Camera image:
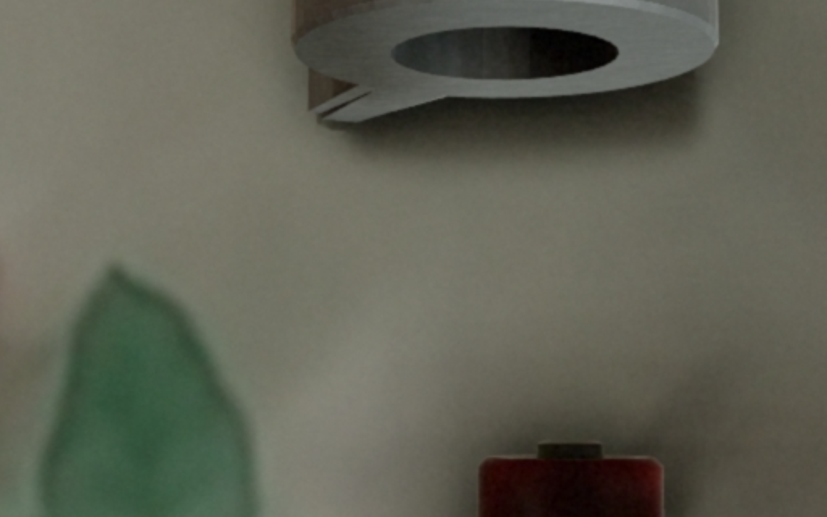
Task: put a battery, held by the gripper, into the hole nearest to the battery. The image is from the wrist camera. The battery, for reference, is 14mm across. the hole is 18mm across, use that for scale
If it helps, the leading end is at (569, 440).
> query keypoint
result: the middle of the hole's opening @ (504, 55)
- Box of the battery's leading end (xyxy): [482, 439, 657, 442]
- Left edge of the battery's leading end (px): (482, 440)
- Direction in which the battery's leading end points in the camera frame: [0.00, -0.98, 0.18]
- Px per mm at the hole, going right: 12.7
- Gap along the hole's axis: 29.9 mm
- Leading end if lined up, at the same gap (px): (506, 441)
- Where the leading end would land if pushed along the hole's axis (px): (564, 58)

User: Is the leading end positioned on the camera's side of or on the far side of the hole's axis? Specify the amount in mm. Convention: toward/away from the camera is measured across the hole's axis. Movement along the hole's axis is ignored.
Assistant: 1.5 mm to the far side
